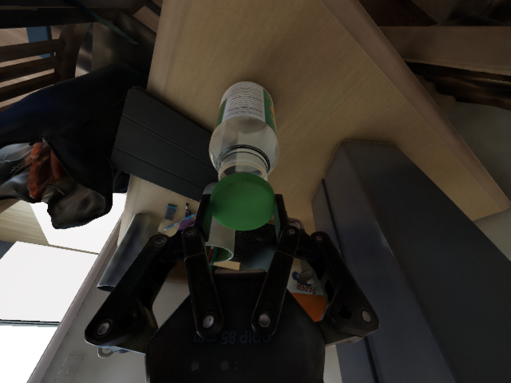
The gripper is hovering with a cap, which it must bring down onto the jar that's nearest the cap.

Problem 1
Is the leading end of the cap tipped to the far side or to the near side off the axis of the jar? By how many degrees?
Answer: 14° to the far side
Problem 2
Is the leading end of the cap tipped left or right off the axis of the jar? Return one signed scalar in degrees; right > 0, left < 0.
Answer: 0
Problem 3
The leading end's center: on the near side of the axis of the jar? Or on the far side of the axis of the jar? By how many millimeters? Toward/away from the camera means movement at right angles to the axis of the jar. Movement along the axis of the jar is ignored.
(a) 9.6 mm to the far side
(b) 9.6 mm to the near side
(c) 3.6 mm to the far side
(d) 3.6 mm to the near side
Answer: c
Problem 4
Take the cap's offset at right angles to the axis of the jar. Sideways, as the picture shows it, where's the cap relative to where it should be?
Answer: Too far right
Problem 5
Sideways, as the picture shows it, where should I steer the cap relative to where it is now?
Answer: Further left
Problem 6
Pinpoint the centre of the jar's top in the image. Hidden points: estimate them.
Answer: (242, 181)
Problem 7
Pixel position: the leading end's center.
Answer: (243, 200)
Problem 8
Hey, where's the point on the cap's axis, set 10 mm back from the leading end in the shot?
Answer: (243, 207)
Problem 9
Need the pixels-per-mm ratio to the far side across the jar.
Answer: 0.7
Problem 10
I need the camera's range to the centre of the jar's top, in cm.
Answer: 18.2 cm
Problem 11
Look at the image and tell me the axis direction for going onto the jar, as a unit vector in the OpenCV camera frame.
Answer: [0.00, -0.76, 0.65]
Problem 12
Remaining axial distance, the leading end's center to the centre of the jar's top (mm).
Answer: 20.2 mm
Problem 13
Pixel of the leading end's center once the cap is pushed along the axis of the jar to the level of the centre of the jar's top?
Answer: (244, 184)
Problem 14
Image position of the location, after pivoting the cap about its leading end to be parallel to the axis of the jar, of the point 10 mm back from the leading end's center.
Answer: (242, 209)
